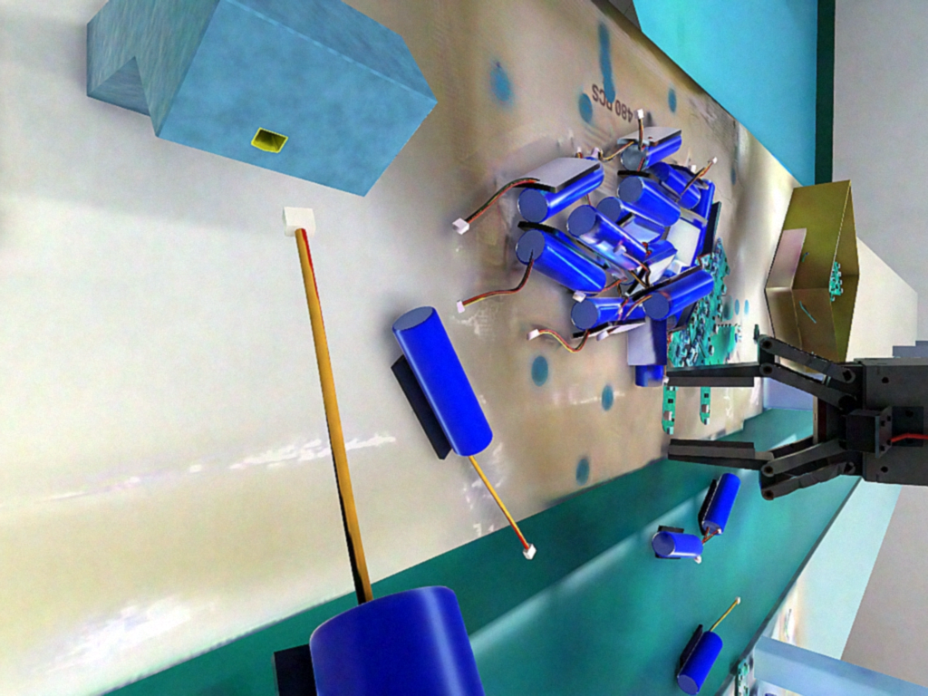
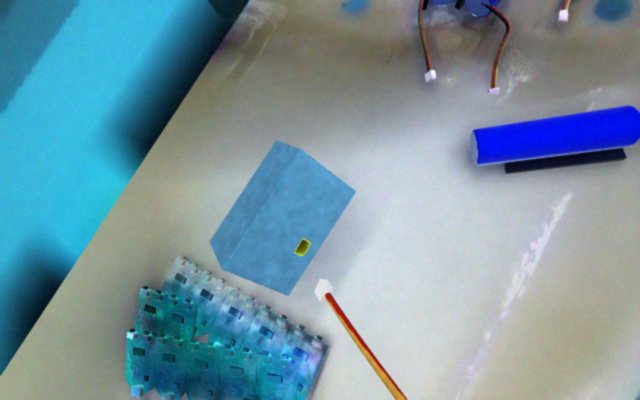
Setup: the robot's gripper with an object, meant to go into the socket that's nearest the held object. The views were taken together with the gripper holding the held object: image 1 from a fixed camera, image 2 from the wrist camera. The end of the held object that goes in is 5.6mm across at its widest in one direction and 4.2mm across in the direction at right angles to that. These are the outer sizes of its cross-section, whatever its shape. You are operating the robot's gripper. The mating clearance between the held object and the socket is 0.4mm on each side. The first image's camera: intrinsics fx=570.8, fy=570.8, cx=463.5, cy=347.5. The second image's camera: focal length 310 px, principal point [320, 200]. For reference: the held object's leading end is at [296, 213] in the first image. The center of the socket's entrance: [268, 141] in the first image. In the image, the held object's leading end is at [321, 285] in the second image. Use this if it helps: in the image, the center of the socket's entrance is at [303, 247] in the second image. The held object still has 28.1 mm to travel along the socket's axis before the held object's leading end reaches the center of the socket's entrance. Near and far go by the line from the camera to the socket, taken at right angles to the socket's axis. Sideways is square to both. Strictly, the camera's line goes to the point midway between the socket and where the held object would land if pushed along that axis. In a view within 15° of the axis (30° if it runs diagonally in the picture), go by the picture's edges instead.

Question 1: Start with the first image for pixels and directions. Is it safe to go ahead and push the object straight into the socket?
Not yet. Tilt the object's back end 5 degrees to the right and 8 degrees away from the viewer, pivoting on its leading end. Turn it 20 degrees clockwise, as seen from its back end. Move the object 6.3 mm away from the viewer. Then push it straight in.
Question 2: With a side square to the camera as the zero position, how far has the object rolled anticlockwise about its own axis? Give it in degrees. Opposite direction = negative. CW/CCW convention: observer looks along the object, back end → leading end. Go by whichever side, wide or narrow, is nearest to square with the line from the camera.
-17
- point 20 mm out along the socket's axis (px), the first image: [292, 205]
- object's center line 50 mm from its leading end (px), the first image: [345, 427]
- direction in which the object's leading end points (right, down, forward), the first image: [-0.31, -0.79, 0.53]
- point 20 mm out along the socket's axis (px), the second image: [325, 269]
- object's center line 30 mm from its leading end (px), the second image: [361, 357]
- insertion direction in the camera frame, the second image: [-0.47, -0.28, 0.83]
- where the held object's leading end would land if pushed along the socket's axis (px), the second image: [289, 251]
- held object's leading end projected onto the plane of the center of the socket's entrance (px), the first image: [262, 119]
